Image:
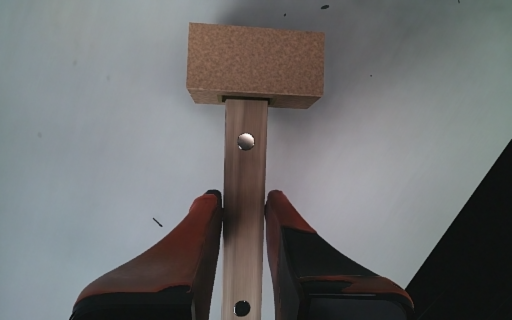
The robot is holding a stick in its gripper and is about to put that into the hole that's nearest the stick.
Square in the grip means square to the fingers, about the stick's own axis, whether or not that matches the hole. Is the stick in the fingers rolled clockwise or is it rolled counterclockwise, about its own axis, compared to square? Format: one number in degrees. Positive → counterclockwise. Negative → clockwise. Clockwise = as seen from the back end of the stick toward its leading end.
-7

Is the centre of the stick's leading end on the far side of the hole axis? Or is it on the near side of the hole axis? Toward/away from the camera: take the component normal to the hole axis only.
Near side

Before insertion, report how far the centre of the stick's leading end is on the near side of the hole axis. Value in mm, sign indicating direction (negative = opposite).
3.4

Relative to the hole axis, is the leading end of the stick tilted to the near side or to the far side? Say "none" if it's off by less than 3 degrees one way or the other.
Near side

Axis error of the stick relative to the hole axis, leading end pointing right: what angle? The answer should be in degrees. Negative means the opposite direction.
0

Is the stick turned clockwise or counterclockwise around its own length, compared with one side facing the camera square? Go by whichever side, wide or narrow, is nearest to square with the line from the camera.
Clockwise

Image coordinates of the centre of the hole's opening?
x=246, y=100

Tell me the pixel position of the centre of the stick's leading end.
x=246, y=100

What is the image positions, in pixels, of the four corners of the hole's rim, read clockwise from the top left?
x=221, y=95, x=273, y=98, x=269, y=104, x=222, y=102

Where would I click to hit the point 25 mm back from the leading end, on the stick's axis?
x=244, y=158

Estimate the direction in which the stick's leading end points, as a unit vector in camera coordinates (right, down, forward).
[0.03, -1.00, -0.08]

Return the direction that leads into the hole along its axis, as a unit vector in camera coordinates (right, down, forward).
[0.03, -1.00, 0.05]

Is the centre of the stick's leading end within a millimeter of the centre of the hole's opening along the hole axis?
Yes

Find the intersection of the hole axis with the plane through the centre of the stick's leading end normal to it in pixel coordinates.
x=246, y=102

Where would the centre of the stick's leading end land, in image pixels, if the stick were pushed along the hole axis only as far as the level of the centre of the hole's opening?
x=246, y=98
